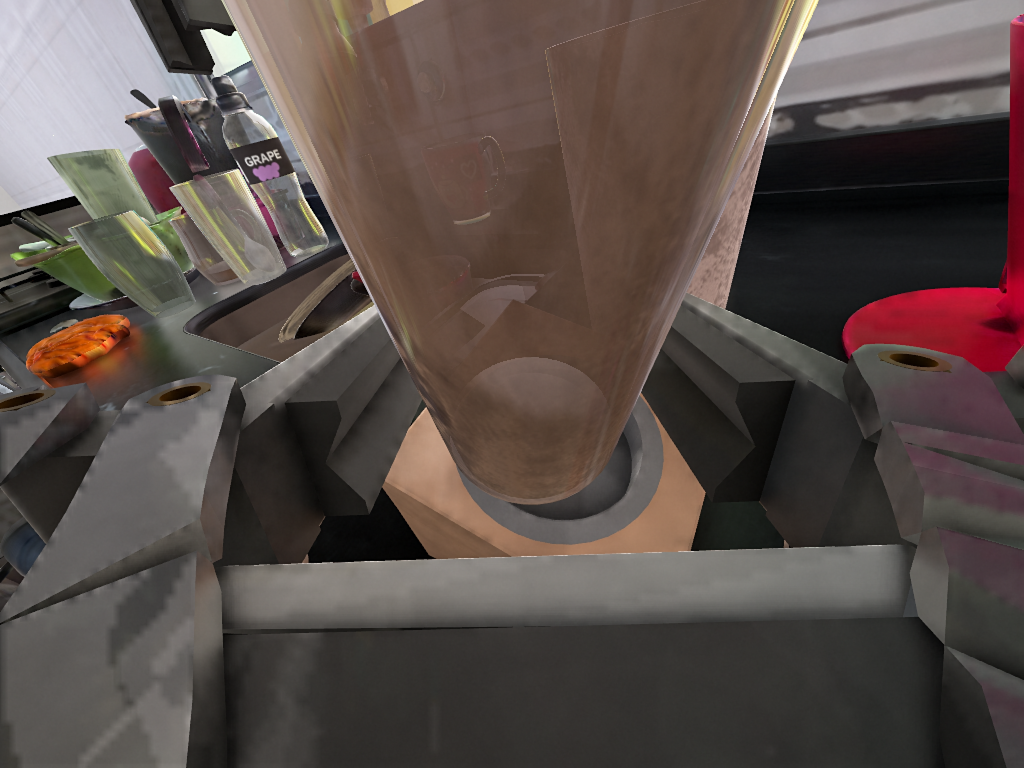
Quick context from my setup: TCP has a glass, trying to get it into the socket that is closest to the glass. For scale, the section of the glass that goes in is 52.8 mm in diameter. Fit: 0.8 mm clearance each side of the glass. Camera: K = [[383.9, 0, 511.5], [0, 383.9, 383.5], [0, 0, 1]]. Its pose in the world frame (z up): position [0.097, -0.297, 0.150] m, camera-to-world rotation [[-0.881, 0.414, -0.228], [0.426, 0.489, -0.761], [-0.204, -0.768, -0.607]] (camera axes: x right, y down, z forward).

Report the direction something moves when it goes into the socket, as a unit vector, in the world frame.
[0.07, -0.34, -0.94]

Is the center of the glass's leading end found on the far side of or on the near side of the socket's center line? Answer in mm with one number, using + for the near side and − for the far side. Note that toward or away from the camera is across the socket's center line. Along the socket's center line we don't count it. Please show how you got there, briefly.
Leading end at (530, 427), socket at (557, 434)
Gap along the axis ≈ 4.9 mm
Pushed straight in, it lands at (529, 435)
Its miss has a component of 5.5 px to the near side
Scale that way ≈ 2.72 px/mm
Offset = 5.5 / 2.72 = 2.0 mm
=> 2.0

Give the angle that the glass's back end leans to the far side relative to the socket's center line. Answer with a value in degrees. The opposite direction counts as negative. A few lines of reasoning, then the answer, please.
If it were straight, the glass would be seen about 29° from end-on
It's seen about 33° from end-on
Its back end leans 33 - 29 = 4° to the far side, so its leading end points to the near side
=> 4

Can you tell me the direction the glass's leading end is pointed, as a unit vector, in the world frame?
[0.04, -0.26, -0.97]

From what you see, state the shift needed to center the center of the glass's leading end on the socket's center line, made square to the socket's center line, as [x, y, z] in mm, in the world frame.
[-8.1, 3.6, -1.9]

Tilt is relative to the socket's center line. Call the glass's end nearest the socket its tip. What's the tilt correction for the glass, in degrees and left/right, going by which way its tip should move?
4° left

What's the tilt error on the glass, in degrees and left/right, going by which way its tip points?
4° right

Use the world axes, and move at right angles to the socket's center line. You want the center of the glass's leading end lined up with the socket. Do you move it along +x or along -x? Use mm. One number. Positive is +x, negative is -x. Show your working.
Move right ≈ 8.8 mm, along [-0.77, 0.58, -0.26]
Move to the far side ≈ 2.0 mm, along [-0.63, -0.74, 0.23]
x: 8.8 × -0.77 + 2.0 × -0.63 = -8.0 mm
=> -8.0
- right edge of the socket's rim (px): (642, 450)
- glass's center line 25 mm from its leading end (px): (529, 376)
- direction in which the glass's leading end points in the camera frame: [0.05, 0.63, 0.77]
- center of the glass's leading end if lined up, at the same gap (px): (559, 427)
